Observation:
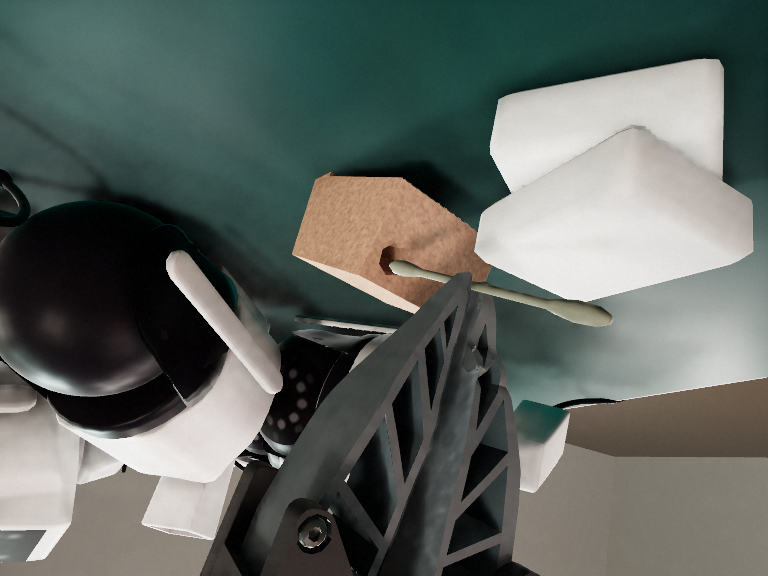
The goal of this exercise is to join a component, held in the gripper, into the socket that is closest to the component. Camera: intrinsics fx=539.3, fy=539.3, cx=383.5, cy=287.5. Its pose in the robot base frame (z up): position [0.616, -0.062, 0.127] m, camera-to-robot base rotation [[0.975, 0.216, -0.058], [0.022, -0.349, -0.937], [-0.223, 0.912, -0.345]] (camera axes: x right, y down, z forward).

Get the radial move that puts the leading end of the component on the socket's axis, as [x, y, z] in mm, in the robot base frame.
[4.6, -2.7, -2.8]
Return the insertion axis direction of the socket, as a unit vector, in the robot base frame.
[-0.62, -0.72, -0.33]
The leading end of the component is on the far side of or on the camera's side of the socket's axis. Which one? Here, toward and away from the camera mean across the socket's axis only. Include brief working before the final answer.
Leading end at (392, 265), socket at (393, 259)
Gap along the axis ≈ 8.4 mm
Pushed straight in, it lands at (376, 261)
Its miss has a component of 15.6 px towards the camera
Scale that way ≈ 2.7 px/mm
Offset = 15.6 / 2.7 = 5.8 mm
Answer: Camera's side
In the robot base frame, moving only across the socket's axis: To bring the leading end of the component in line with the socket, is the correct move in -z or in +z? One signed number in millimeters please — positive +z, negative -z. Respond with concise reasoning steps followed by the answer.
Move down in the image ≈ -1.7 mm, along [-0.03, -0.39, 0.92]
Move away from the camera ≈ 5.8 mm, along [0.79, -0.58, -0.22]
z: -1.7 × 0.92 + 5.8 × -0.22 = -2.8 mm
Answer: -2.8
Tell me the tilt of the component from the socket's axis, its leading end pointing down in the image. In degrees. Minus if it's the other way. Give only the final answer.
0
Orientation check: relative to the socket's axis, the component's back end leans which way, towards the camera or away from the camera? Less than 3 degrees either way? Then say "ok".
ok
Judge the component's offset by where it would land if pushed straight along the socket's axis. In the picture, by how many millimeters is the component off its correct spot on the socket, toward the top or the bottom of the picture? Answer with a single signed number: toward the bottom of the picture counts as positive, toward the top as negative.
+1.7 mm
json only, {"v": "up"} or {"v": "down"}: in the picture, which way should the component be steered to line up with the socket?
{"v": "up"}
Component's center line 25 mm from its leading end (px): (447, 279)
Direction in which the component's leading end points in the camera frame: [-0.55, -0.18, 0.82]
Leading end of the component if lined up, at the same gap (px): (408, 263)
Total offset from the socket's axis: 6.0 mm
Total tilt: 0 degrees
